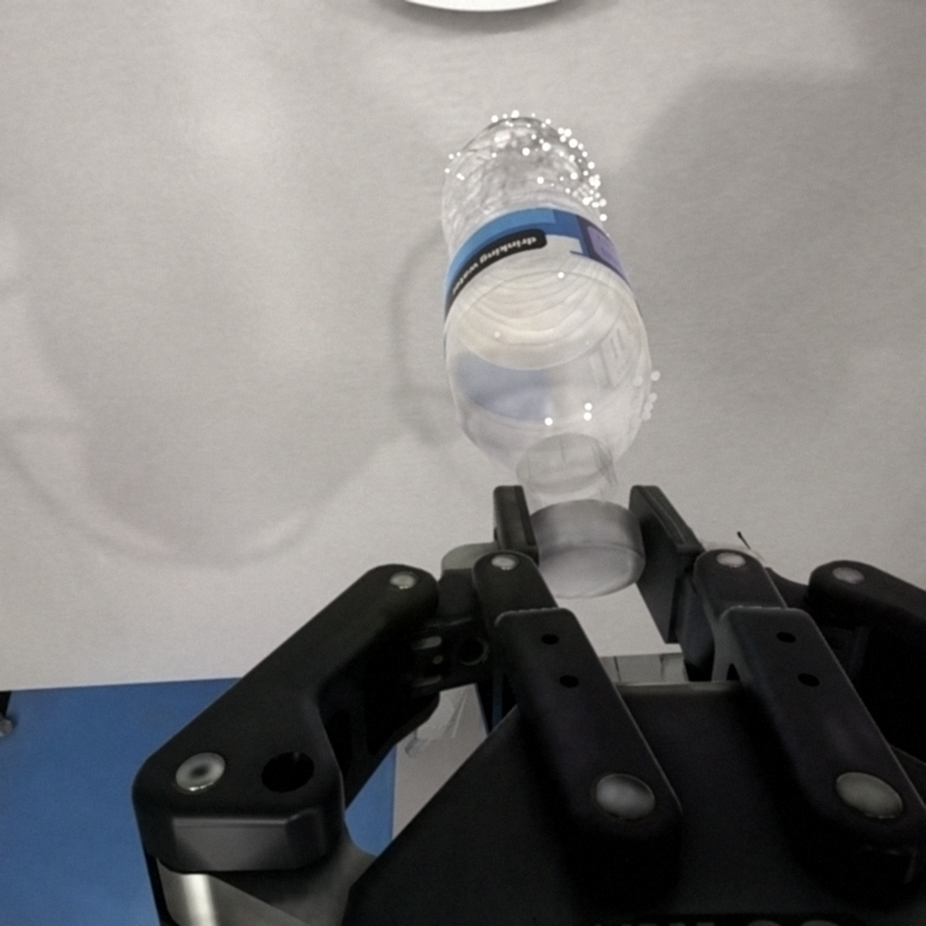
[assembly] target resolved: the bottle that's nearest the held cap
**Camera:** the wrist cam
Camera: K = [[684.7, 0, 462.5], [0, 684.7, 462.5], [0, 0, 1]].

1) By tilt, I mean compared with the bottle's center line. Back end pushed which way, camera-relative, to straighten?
Toward the camera.
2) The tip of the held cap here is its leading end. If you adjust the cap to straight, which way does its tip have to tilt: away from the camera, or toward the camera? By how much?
Away from the camera, 10.7 degrees
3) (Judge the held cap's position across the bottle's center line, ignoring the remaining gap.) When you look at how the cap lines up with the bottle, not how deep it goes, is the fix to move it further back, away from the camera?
No
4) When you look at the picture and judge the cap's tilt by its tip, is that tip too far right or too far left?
The tip is too far right.
